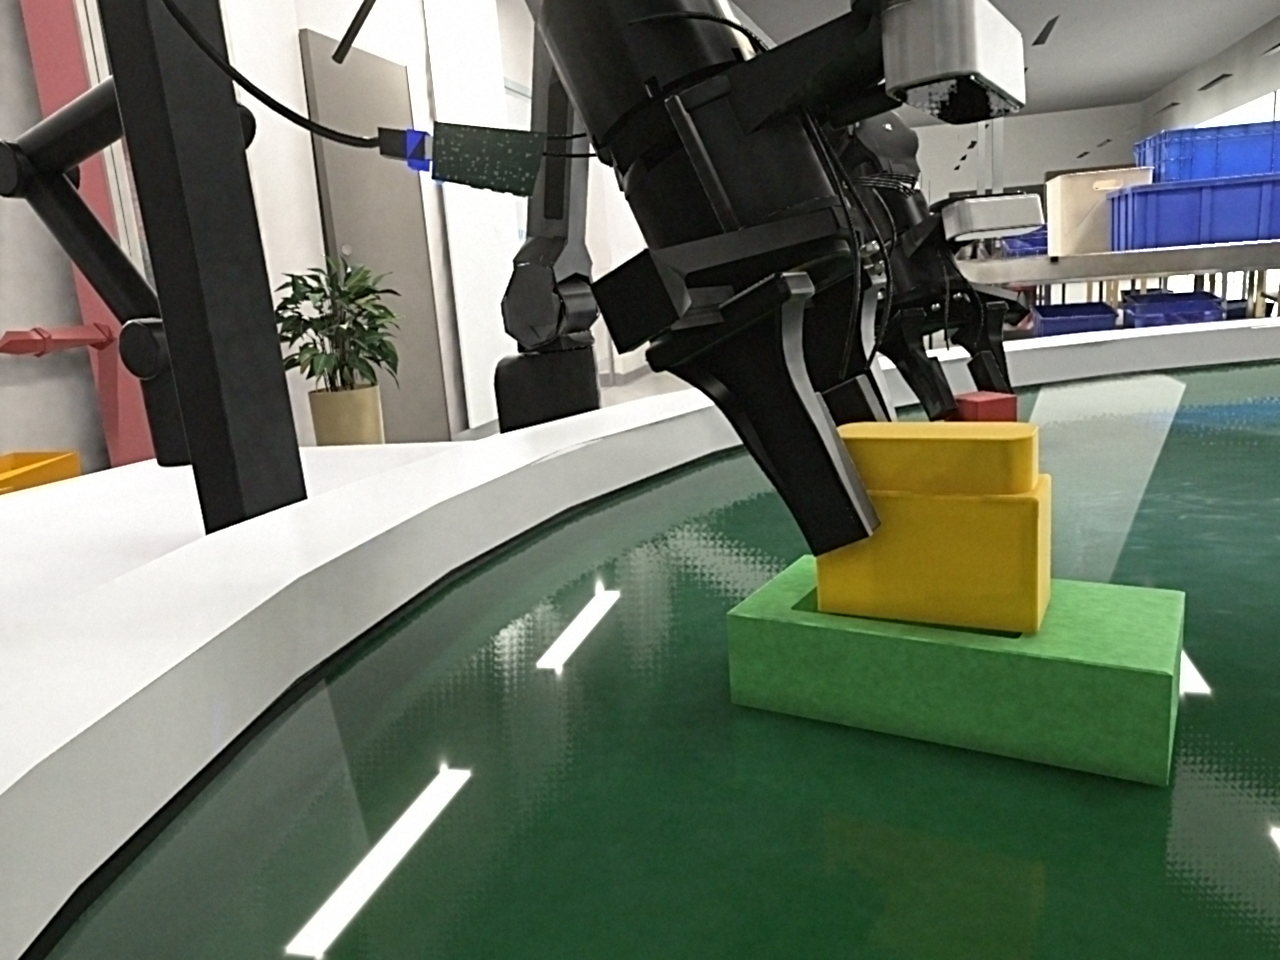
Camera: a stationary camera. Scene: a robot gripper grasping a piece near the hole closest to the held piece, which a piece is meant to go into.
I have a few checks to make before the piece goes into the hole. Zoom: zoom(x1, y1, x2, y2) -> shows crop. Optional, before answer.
zoom(670, 160, 1250, 740)
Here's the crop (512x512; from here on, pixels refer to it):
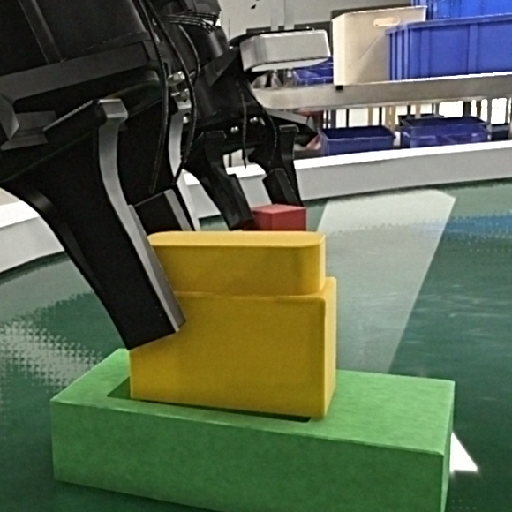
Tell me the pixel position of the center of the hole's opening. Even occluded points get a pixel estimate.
(215, 391)
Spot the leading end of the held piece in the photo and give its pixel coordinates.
(232, 392)
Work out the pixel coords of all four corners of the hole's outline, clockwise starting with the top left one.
(104, 396), (141, 366), (327, 386), (307, 423)
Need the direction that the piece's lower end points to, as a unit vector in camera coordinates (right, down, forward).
[0.08, 0.97, 0.21]
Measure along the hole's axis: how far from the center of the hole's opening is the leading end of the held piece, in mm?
0.5 mm
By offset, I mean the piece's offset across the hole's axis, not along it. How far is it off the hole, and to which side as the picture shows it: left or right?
5.6 mm to the right
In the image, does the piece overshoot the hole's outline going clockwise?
No.
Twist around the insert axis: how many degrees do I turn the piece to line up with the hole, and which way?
2°, clockwise
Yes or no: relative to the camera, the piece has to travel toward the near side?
No
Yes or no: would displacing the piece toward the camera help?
No
